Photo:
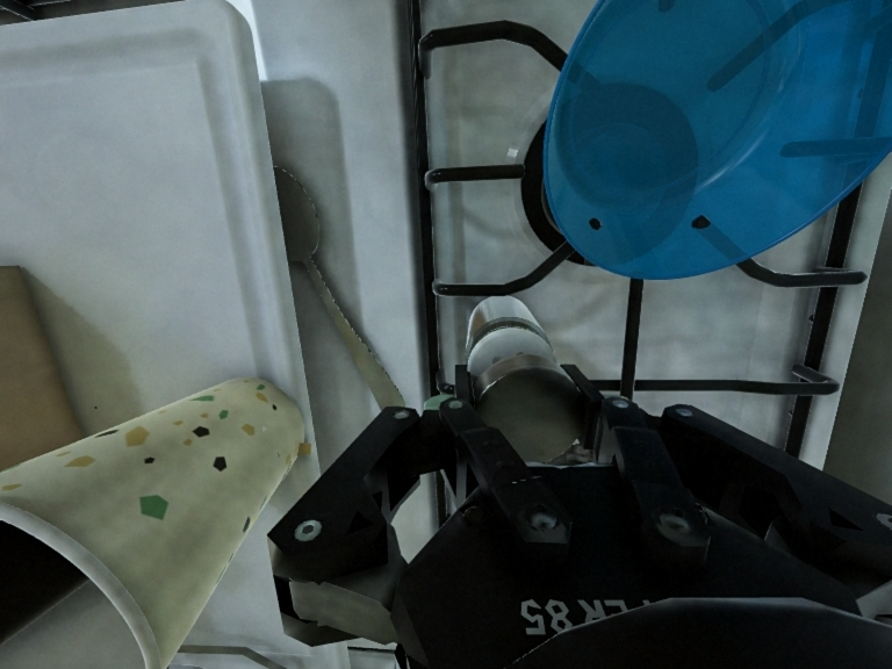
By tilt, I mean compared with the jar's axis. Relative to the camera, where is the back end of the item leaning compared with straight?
Away from the camera

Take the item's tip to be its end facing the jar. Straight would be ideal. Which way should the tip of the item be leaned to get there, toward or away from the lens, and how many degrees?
Away from the lens, 5°

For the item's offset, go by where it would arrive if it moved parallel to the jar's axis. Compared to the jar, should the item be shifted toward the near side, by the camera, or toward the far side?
Toward the near side, 10 mm.

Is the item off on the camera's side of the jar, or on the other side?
the other side

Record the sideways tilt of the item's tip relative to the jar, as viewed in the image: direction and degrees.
Left, 5°

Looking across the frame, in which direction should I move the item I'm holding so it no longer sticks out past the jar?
To the left.
